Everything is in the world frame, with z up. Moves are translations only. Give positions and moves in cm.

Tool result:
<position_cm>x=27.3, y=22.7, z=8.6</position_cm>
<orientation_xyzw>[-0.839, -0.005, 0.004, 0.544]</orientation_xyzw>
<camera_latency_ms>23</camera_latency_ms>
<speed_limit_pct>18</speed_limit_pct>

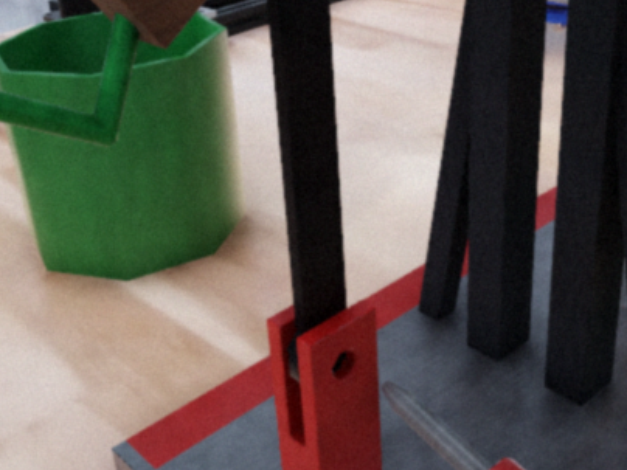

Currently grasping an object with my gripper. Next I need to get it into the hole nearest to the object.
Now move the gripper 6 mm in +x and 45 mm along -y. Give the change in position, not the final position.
x=0.6, y=-4.5, z=0.0
